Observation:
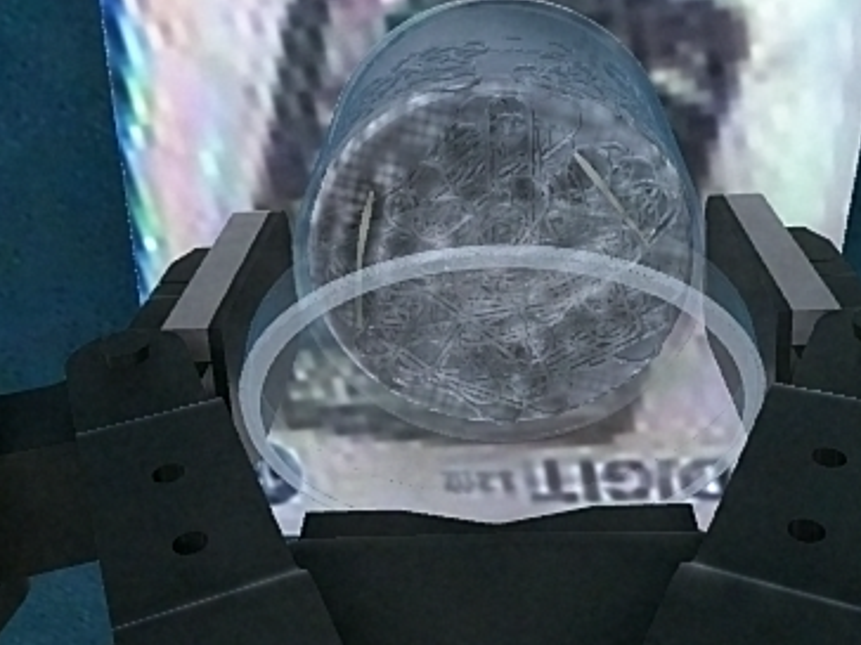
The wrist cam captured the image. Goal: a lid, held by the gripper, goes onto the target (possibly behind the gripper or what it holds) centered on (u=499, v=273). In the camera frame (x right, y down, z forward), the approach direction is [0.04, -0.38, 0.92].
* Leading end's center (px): (499, 369)
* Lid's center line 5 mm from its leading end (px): (500, 406)
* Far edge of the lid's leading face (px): (498, 495)
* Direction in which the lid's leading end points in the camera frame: [0.01, -0.69, 0.72]
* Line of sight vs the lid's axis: 55°
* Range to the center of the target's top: 15.6 cm
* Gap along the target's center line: 23.7 mm
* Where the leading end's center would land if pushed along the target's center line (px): (498, 271)
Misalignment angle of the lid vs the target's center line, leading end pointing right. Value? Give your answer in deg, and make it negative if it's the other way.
-1
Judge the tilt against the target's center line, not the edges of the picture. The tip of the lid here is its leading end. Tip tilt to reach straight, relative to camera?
21° away from the camera.
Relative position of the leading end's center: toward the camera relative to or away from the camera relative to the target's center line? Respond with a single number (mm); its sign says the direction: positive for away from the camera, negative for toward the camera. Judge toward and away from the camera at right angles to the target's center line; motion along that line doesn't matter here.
-0.2
